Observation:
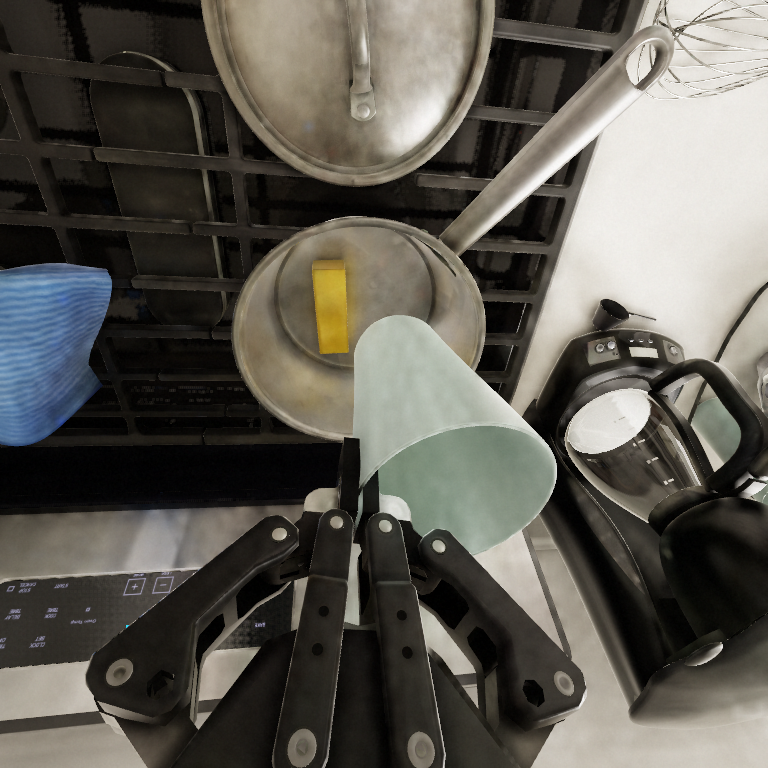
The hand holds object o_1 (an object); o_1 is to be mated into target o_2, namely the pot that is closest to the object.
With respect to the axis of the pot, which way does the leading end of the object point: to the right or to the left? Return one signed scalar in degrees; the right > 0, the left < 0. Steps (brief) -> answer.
Leading end at [395, 352]
50 mm back along its center line: [412, 395]
If it were straight, that would be at [407, 395]
The difference has a component of 5.7 px to the right
At about 1.73 px/mm, that's 5.7 / 1.73 = 3.3 mm
Its back end leans asin(3.3 / 50) = 4° that way, so its leading end points to the left
Final answer: -4
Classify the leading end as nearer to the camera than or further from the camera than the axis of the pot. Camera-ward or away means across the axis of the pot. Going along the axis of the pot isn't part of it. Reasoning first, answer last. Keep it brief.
Leading end at [395, 352], pot at [363, 350]
Gap along the axis ≈ 34.5 mm
Pushed straight in, it lands at [389, 329]
Its miss has a component of 15.8 px nearer to the camera
Scale that way ≈ 1.15 px/mm
Offset = 15.8 / 1.15 = 13.7 mm
Final answer: nearer
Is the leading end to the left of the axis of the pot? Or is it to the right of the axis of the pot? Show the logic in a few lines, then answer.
Leading end at [395, 352], pot at [363, 350]
Gap along the axis ≈ 34.5 mm
Pushed straight in, it lands at [389, 329]
Its miss has a component of 30.1 px to the right
Scale that way ≈ 1.31 px/mm
Offset = 30.1 / 1.31 = 23.0 mm
Final answer: right
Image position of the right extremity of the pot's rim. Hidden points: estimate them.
[479, 328]
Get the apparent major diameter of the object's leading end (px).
83 px
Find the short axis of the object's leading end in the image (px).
70 px
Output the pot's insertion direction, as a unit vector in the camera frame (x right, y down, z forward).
[-0.11, -0.57, 0.81]
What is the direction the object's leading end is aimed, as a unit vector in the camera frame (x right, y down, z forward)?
[-0.17, -0.56, 0.81]
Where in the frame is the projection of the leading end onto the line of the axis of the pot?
[366, 375]
